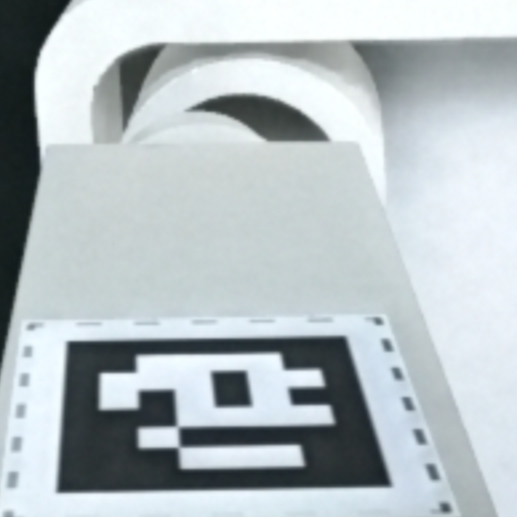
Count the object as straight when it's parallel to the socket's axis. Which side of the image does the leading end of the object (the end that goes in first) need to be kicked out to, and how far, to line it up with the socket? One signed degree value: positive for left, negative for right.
-6°
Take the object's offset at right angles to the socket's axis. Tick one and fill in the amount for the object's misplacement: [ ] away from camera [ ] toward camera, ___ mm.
Toward camera, 1.4 mm
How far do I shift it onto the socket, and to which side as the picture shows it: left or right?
5.7 mm to the right
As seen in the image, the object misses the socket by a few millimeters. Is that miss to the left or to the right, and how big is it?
To the left, 5.7 mm
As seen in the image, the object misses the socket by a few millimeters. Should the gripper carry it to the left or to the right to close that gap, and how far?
To the right, 5.7 mm
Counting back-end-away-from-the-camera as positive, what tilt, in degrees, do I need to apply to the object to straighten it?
2 degrees
